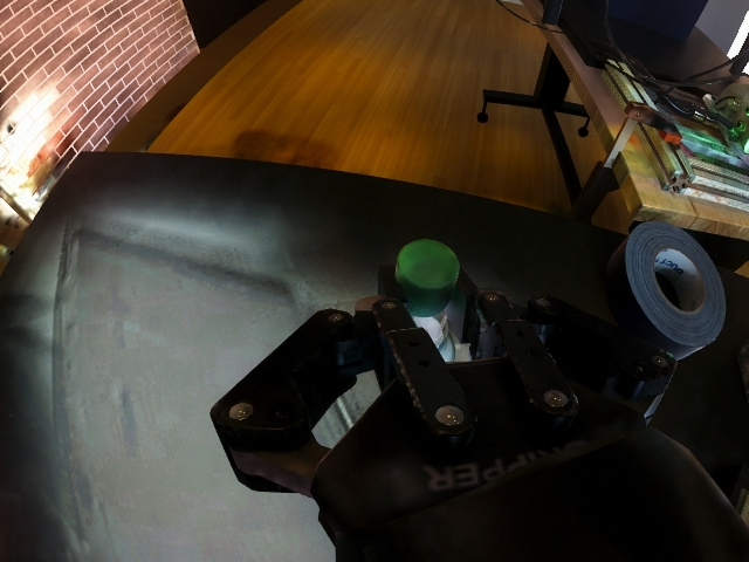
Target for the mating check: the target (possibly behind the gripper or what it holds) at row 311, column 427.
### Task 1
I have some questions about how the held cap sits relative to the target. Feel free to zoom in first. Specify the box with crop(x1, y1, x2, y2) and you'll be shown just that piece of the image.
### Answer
crop(350, 250, 470, 370)
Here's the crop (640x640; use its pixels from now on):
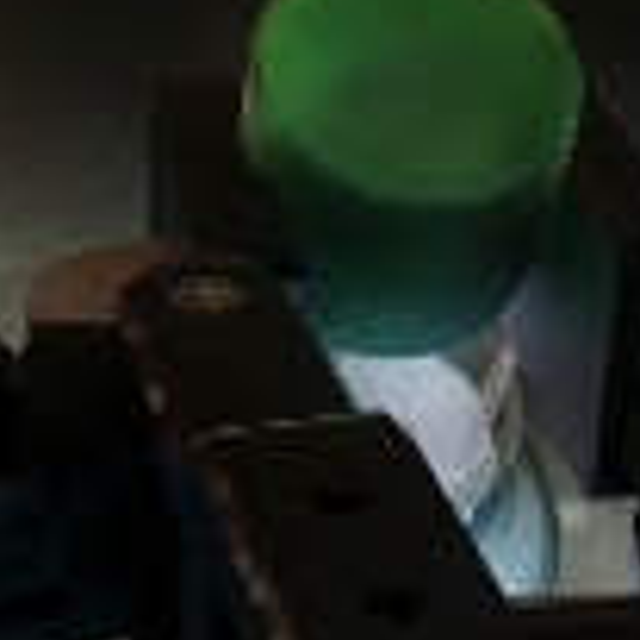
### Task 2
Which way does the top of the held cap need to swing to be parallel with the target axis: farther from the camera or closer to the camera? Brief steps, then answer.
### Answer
Lower end at (381, 228)
20 mm back along its center line: (414, 83)
If it were straight, that would be at (399, 109)
The difference has a component of 28.7 px farther from the camera
At about 11.72 px/mm, that's 28.7 / 11.72 = 2.4 mm
Its top leans asin(2.4 / 20) = 7° that way, so its lower end points closer to the camera
=> Closer
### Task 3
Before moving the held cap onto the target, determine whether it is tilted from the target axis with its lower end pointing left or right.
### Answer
Left
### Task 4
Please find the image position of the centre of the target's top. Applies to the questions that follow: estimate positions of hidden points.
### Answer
(413, 325)
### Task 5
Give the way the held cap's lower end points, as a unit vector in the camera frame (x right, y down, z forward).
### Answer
[-0.02, 0.56, 0.83]
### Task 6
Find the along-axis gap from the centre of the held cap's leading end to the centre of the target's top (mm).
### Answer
19.3
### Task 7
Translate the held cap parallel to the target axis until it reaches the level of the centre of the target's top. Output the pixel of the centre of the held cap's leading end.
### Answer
(367, 321)
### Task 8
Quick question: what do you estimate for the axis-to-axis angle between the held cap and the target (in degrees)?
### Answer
7
